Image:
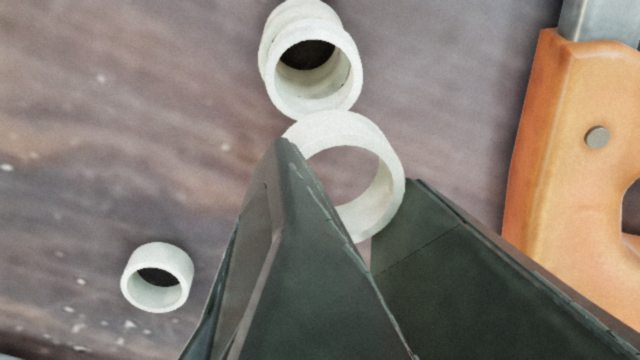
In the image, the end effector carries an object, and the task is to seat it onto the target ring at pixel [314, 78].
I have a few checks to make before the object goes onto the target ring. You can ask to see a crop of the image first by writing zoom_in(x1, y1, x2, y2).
zoom_in(190, 0, 480, 290)
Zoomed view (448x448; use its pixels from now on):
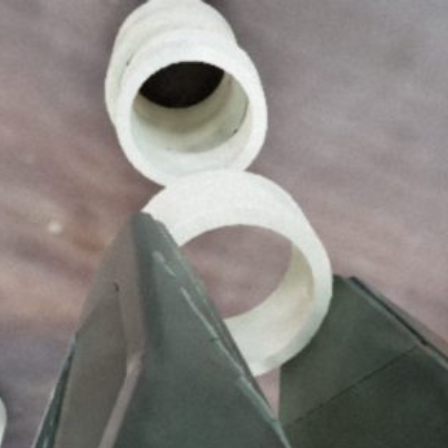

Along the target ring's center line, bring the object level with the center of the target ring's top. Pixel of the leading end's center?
x=210, y=160

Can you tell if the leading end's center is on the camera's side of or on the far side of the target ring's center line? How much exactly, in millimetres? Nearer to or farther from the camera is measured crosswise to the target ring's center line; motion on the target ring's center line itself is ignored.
6 mm to the far side

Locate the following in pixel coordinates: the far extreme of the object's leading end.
x=222, y=334

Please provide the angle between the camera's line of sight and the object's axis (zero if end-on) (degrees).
29

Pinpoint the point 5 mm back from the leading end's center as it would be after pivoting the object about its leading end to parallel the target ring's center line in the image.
x=219, y=278

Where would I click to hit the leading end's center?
x=217, y=256

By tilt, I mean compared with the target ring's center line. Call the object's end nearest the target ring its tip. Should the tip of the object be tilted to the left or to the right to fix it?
The tip should be tilted to the right.

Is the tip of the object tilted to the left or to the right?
The tip is tilted to the left.

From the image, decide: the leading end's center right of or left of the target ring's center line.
right

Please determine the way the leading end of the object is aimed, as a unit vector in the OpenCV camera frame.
[-0.15, -0.48, 0.86]

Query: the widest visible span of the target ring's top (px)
153

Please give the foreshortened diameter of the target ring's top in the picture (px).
145

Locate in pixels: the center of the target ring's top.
x=191, y=122

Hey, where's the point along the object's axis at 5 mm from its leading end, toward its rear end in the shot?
x=225, y=277
